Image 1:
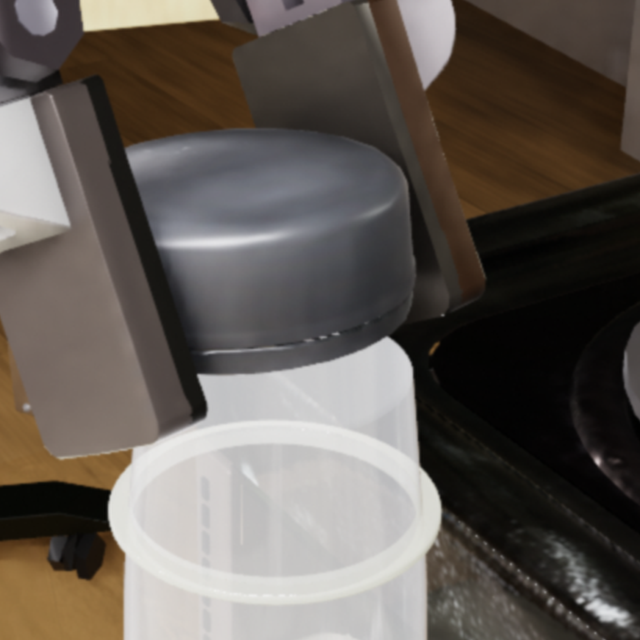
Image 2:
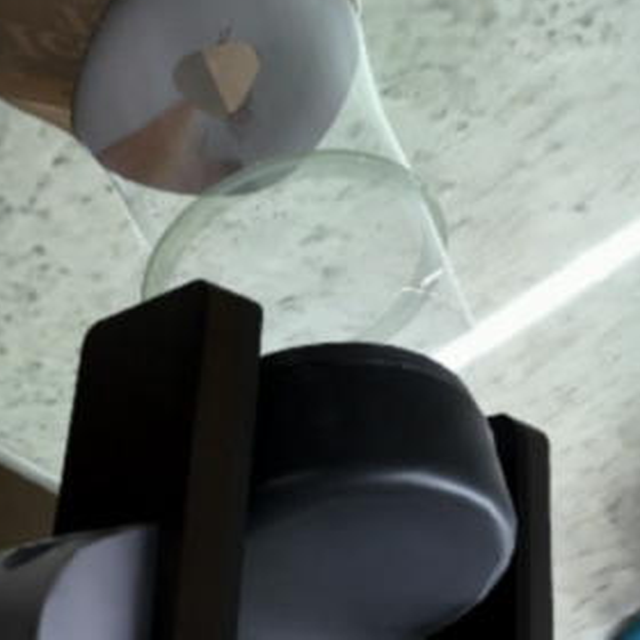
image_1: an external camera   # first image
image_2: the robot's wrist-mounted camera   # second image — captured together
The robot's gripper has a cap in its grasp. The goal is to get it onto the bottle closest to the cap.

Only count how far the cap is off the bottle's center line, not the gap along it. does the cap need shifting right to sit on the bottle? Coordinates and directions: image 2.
yes
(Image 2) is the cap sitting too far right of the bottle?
no
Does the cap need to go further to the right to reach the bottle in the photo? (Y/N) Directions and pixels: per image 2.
Y
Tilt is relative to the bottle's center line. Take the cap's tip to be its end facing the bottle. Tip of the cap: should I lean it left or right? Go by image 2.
Left.
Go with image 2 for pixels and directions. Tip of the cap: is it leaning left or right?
Right.
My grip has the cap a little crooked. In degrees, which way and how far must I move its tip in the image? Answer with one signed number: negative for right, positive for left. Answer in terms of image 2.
6°
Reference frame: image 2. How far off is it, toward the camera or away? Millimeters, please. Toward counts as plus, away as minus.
-2.8 mm
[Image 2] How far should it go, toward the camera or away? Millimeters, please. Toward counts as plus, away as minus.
+2.8 mm
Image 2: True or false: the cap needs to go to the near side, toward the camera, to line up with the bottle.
True
